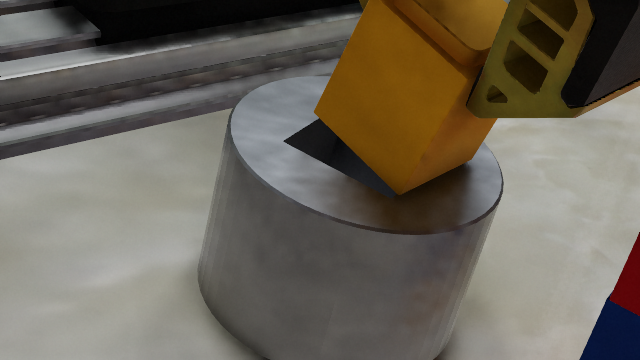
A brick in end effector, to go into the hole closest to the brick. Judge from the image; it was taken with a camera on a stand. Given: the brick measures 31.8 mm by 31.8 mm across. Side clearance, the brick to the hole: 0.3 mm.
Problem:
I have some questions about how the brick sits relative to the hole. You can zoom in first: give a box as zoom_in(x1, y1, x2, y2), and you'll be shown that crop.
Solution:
zoom_in(170, 0, 510, 340)
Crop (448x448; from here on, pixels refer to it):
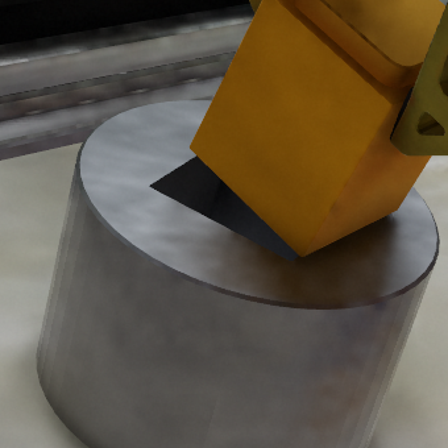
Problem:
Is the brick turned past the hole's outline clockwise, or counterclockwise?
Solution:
clockwise
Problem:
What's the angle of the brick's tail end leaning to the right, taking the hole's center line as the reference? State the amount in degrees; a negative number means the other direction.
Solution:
11
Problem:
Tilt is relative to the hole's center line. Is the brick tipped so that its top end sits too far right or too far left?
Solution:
right
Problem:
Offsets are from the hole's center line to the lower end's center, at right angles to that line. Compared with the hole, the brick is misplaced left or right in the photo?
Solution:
Right
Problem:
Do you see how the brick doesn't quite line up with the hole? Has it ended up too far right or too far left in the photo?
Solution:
It's ended up too far right.
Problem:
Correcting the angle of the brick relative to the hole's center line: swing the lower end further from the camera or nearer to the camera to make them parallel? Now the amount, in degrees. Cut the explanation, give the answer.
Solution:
7° nearer
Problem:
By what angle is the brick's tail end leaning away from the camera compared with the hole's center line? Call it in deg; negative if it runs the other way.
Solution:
-7
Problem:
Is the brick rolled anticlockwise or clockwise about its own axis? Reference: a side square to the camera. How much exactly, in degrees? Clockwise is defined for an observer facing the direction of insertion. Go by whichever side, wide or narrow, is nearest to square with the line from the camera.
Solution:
24° clockwise
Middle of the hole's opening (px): x=260, y=193
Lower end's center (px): x=294, y=179
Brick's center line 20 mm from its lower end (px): x=337, y=103
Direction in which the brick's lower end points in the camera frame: [-0.36, 0.69, 0.63]
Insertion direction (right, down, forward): [-0.22, 0.82, 0.53]
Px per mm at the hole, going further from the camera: 2.6
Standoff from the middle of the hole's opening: 5 mm
